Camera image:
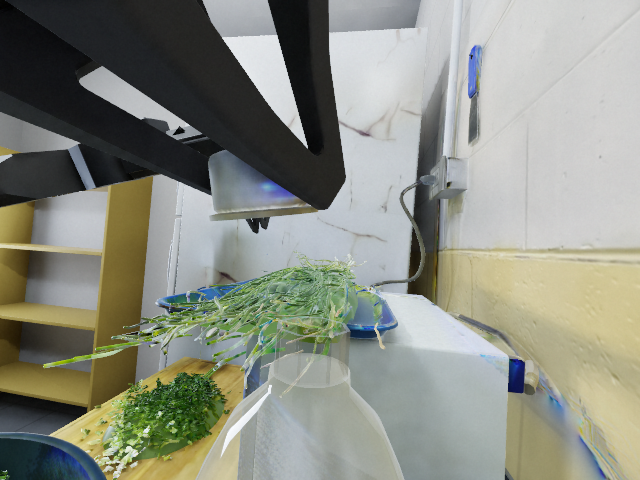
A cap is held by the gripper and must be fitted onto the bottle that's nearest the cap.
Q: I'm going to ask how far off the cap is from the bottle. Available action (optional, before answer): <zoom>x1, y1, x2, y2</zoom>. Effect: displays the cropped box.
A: <zoom>40, 90, 420, 470</zoom>
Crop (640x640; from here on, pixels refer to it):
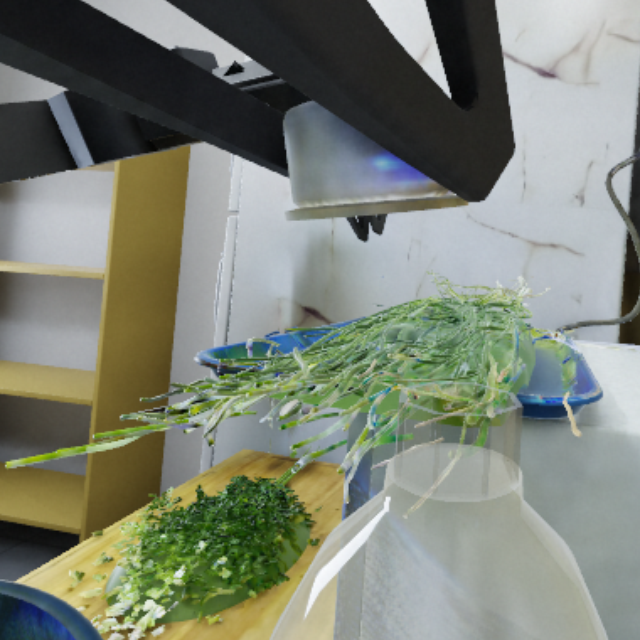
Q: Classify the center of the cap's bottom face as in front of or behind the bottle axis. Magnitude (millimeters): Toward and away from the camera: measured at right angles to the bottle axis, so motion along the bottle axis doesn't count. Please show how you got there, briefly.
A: Bottom at (380, 212), bottle at (459, 396)
Gap along the axis ≈ 35.1 mm
Pushed straight on, it lands at (366, 404)
Its miss has a component of 11.5 px toward the viewer
Scale that way ≈ 1.49 px/mm
Offset = 11.5 / 1.49 = 7.7 mm
So: in front, 7.7 mm
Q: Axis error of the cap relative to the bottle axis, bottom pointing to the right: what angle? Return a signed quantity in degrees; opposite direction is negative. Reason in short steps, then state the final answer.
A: Bottom at (380, 212)
10 mm back along its center line: (374, 157)
If it were straight, that would be at (384, 158)
The difference has a component of 8.9 px to the left
At about 5.55 px/mm, that's 8.9 / 5.55 = 1.6 mm
Its upper end leans asin(1.6 / 10) = 9° that way, so its bottom points to the right
So: 9
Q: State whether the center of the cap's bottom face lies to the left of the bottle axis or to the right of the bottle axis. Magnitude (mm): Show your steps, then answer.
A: Bottom at (380, 212), bottle at (459, 396)
Gap along the axis ≈ 35.1 mm
Pushed straight on, it lands at (366, 404)
Its miss has a component of 92.3 px to the left
Scale that way ≈ 5.25 px/mm
Offset = 92.3 / 5.25 = 17.6 mm
So: left, 17.6 mm
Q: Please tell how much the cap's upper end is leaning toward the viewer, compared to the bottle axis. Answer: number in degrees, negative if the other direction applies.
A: 8
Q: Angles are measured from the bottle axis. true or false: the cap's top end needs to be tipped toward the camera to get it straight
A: false
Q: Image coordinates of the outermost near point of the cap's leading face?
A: (371, 215)
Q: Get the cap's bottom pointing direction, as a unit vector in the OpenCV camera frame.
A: [0.08, 0.99, 0.12]
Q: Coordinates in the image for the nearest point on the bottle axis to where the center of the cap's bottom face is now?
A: (471, 223)
